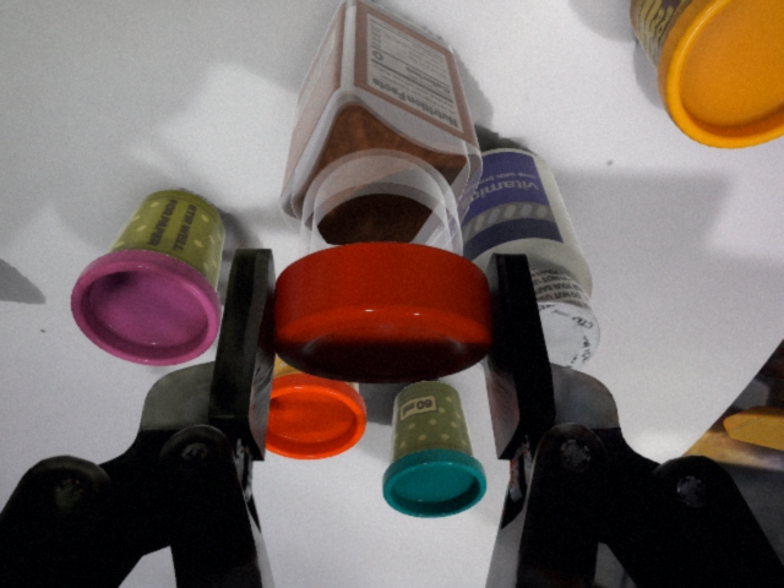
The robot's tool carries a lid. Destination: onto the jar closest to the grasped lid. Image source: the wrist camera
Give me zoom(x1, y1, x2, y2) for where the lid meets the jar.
zoom(100, 80, 520, 500)
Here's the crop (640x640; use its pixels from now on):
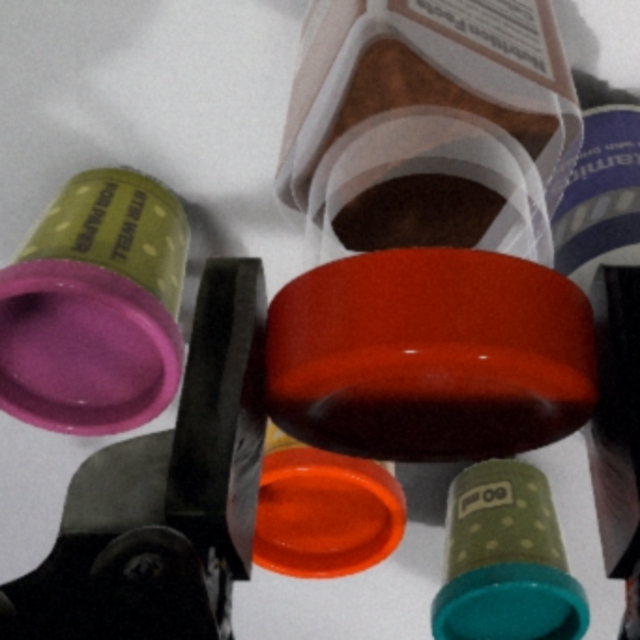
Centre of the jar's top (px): (428, 266)
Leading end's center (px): (430, 323)
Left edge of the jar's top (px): (301, 270)
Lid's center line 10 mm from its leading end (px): (430, 391)
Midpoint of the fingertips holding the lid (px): (429, 285)
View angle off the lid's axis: 65.6 degrees
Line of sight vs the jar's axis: 38.1 degrees
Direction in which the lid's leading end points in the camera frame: [-0.01, -0.91, 0.41]
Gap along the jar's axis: 1.63 cm
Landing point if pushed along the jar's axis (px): (428, 251)
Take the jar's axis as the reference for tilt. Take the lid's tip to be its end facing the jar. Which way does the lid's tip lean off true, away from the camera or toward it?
Toward
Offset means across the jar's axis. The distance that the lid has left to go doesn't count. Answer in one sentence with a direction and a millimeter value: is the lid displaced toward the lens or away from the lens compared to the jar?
It is displaced 3.0 mm toward the lens.
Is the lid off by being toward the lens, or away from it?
Toward the lens, 3.0 mm.
